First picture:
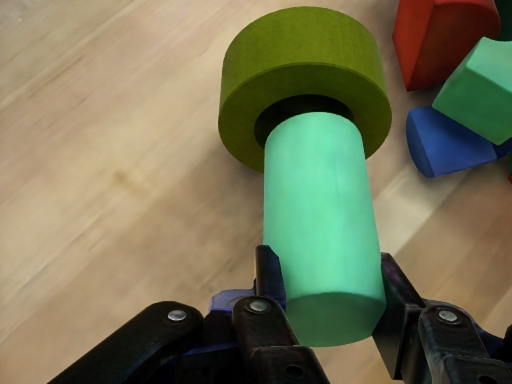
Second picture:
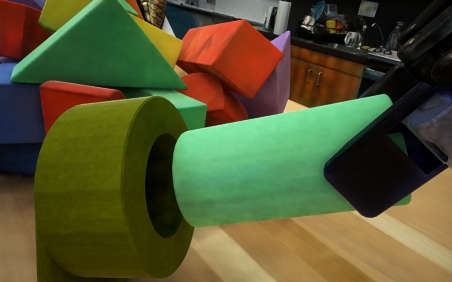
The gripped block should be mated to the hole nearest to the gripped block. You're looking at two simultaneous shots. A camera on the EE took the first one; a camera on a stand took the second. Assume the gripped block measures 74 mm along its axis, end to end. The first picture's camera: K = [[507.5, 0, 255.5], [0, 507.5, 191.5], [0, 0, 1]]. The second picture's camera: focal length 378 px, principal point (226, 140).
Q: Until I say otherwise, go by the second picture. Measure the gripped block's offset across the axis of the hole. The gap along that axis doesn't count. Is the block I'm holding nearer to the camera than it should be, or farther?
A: It's farther than it should be.
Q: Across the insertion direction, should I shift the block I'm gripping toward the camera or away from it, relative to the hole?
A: I should shift it toward the camera.
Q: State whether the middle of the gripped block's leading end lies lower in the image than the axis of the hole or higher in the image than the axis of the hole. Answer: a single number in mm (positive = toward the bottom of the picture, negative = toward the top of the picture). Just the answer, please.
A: -1.7
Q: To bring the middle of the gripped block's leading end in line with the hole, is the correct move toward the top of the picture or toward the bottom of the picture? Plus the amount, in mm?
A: 1.7 mm down
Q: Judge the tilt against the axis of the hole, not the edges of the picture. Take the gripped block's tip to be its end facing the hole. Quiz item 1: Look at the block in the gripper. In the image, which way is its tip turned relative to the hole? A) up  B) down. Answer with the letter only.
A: B
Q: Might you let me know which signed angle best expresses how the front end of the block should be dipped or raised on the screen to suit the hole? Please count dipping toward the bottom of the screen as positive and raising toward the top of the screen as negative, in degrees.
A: -5°
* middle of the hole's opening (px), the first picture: (303, 129)
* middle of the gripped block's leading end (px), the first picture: (312, 146)
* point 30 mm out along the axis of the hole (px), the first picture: (307, 191)
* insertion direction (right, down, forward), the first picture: [0.02, -0.82, 0.57]
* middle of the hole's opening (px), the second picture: (168, 184)
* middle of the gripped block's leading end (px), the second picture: (192, 178)
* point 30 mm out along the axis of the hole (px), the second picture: (244, 180)
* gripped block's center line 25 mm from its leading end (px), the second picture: (254, 169)
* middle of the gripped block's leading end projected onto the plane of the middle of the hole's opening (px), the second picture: (171, 179)
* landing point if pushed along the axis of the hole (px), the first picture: (311, 129)
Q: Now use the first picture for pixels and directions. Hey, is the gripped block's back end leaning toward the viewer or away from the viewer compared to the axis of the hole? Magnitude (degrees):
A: 6 deg toward
